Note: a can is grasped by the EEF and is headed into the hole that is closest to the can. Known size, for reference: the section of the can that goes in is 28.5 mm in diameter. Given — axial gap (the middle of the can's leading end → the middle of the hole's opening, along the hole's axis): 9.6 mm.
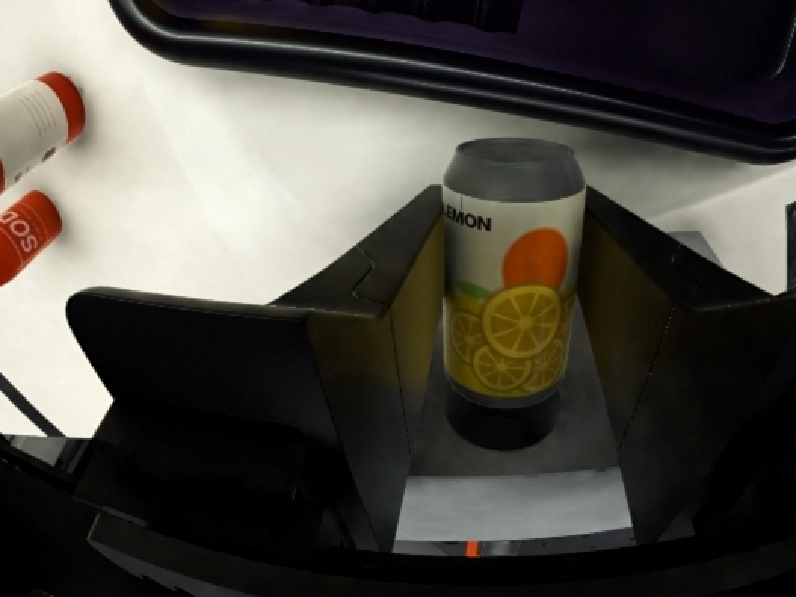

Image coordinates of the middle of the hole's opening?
(502, 401)

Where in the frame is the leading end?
(504, 371)

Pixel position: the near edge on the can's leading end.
(499, 410)

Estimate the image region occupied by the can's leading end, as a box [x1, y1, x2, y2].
[444, 338, 563, 410]

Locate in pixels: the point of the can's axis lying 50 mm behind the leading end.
(514, 161)

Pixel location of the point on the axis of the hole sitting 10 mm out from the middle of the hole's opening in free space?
(505, 376)

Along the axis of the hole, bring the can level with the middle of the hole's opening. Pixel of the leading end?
(501, 395)

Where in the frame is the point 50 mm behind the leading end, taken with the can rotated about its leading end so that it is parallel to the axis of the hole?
(522, 182)

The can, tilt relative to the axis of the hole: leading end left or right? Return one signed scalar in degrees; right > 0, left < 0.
2

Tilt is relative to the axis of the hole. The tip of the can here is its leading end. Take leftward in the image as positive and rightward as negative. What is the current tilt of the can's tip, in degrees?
-2°

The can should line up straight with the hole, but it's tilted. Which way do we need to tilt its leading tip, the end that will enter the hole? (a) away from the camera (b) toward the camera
a

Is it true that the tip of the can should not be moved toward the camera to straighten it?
Yes

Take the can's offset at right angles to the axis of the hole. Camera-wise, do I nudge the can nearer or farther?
nearer
